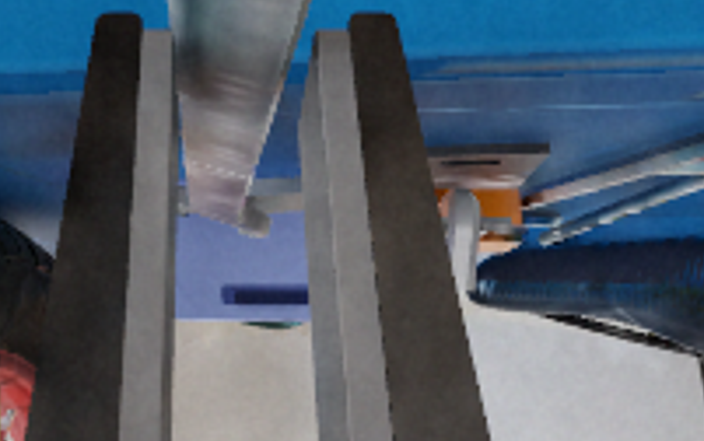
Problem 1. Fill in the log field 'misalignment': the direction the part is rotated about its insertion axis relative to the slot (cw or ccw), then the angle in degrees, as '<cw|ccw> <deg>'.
cw 17

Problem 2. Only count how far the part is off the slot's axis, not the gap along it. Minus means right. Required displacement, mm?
-11.4 mm

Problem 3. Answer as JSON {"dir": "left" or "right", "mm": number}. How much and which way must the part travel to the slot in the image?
{"dir": "right", "mm": 11.4}

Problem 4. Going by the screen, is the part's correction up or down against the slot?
The correction is down on the screen.

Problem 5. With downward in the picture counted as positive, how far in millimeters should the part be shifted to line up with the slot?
+18.2 mm

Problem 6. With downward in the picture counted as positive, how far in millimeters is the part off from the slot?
-18.2 mm

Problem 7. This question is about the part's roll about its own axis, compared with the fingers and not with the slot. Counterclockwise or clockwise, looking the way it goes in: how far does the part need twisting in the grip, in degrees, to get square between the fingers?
counterclockwise, 17 degrees

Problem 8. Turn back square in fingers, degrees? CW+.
-17°

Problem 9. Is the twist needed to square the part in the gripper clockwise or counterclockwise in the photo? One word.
counterclockwise

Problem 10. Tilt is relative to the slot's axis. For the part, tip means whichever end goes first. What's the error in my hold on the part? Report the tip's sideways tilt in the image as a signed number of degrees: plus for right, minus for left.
-8°
